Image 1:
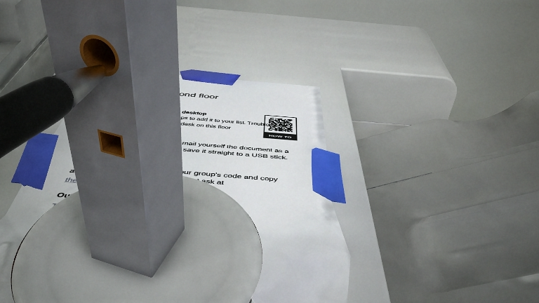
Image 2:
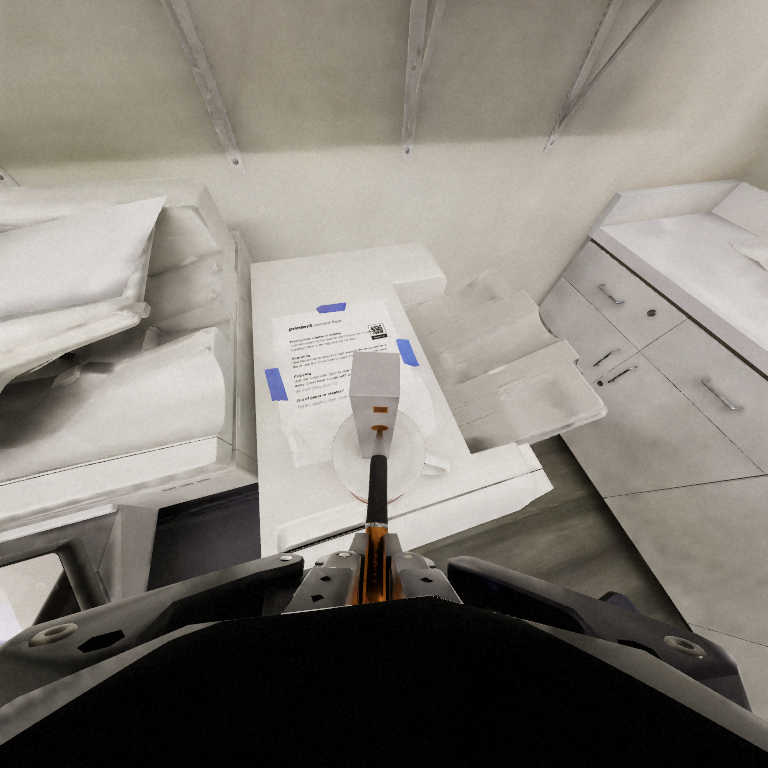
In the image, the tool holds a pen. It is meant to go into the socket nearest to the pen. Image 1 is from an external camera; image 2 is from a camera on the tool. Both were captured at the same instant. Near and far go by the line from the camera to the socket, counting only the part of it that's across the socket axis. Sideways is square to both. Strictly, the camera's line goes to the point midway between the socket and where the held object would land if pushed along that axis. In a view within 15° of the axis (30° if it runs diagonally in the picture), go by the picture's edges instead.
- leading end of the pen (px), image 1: (100, 70)
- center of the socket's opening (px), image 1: (99, 56)
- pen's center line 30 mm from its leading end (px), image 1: (22, 114)
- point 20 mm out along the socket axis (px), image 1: (50, 90)
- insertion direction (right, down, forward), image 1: [0.31, -0.55, 0.77]
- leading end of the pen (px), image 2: (379, 430)
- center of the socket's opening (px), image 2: (379, 428)
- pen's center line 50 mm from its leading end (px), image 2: (377, 515)
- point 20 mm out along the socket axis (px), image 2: (378, 459)
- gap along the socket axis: 0 mm
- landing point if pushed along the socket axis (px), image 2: (379, 430)
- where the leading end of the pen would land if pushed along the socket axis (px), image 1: (101, 70)
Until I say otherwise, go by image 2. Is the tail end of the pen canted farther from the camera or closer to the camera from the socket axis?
closer
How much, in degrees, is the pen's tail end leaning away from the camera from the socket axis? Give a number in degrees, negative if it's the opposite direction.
-7
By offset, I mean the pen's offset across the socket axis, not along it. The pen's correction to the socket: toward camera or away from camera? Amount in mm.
Toward camera, 4 mm.
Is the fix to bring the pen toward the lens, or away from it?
Toward the lens, 4 mm.
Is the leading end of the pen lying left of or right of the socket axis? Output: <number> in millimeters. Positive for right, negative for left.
0
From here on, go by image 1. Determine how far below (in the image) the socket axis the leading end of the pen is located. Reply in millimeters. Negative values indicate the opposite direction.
3
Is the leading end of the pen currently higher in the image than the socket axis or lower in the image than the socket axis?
lower
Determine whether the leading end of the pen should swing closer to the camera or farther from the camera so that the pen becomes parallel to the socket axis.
closer
